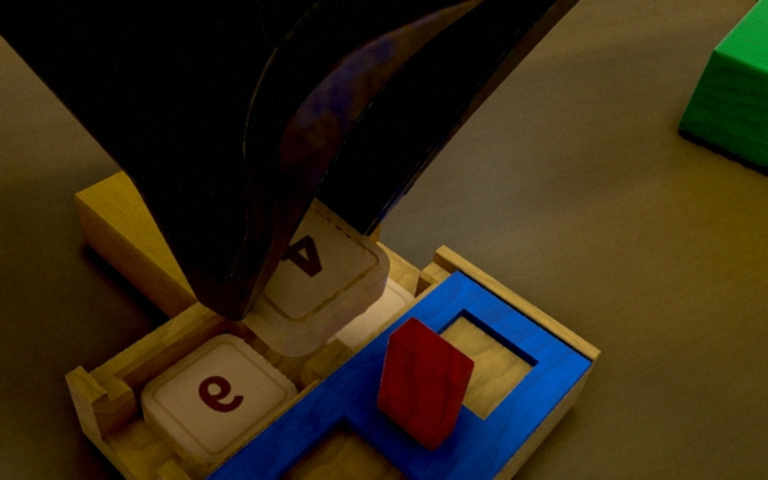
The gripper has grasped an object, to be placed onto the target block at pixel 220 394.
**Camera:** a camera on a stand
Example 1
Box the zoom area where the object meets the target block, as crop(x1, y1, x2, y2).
crop(60, 50, 490, 480)
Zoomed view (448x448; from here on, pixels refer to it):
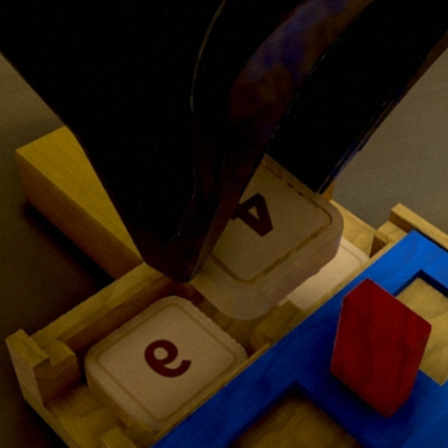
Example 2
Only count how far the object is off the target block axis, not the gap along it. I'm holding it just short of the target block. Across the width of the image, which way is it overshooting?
To the right.
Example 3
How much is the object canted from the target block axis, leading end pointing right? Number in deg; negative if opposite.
-2.2
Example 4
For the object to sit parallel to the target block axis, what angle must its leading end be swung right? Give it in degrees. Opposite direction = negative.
2.2
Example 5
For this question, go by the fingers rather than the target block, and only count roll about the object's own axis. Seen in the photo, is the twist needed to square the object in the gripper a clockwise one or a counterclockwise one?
It's a clockwise twist.
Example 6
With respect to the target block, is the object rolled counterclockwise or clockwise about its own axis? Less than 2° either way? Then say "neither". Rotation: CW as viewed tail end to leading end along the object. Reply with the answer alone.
neither
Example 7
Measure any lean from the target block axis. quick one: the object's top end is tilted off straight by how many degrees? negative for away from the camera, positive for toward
+3.6°
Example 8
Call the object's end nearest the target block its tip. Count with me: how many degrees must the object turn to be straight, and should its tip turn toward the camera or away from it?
3.6 degrees, toward the camera.
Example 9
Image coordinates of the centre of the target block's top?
(167, 358)
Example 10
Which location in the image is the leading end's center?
(245, 240)
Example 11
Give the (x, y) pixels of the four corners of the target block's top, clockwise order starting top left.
(71, 358), (174, 286), (259, 359), (158, 444)
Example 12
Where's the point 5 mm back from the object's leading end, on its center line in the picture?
(246, 223)
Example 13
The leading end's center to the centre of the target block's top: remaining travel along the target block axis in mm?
38.9 mm
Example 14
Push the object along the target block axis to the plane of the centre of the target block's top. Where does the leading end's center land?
(240, 359)
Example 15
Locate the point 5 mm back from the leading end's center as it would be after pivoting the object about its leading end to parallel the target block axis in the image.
(245, 222)
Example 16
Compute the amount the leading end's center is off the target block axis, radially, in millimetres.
15.8
